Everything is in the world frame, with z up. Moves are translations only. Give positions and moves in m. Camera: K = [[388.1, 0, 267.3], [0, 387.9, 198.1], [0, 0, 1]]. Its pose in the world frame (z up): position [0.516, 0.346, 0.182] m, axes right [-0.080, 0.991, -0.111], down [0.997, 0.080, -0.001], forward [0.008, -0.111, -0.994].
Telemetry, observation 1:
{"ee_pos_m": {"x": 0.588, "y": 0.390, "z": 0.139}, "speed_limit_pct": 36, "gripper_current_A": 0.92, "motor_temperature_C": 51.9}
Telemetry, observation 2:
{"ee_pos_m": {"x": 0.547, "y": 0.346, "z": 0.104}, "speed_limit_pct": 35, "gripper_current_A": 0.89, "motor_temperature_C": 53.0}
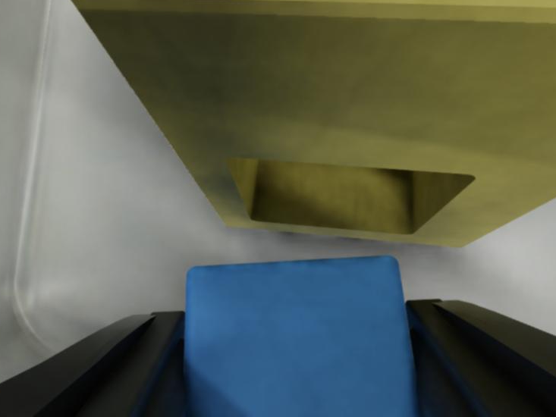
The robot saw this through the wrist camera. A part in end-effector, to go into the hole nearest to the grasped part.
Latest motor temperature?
53.0 C
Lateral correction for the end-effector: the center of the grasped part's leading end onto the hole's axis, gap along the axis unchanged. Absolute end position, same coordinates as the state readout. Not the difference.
{"x": 0.546, "y": 0.354, "z": 0.108}
